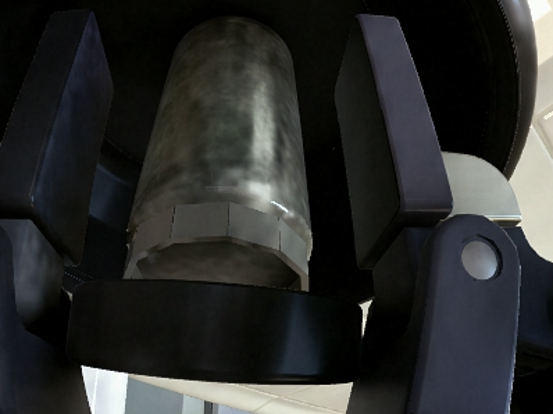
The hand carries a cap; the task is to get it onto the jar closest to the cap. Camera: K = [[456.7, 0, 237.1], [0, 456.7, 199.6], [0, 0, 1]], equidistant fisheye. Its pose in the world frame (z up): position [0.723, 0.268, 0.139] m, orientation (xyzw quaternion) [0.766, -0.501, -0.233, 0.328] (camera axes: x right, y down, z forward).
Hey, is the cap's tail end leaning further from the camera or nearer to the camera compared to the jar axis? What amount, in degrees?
22 degrees further
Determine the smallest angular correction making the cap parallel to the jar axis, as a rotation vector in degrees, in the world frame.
[-7, 21, 0]
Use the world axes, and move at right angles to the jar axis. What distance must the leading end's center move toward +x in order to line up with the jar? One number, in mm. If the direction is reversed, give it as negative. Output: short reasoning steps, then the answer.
Move to the right ≈ -0.4 mm, along [0.32, -0.95, 0.00]
Move further from the camera ≈ 17.8 mm, along [-0.95, -0.32, 0.00]
x: -0.4 × 0.32 + 17.8 × -0.95 = -17.0 mm
Answer: -17.0
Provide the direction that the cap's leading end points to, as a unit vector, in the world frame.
[0.36, 0.12, -0.93]
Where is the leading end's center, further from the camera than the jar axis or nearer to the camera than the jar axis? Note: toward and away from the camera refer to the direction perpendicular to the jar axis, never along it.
nearer
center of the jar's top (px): [215, 293]
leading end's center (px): [217, 306]
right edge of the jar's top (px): [309, 298]
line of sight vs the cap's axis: 83 degrees
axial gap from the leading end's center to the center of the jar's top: 12.9 mm
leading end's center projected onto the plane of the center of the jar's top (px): [221, 241]
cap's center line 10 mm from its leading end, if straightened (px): [213, 365]
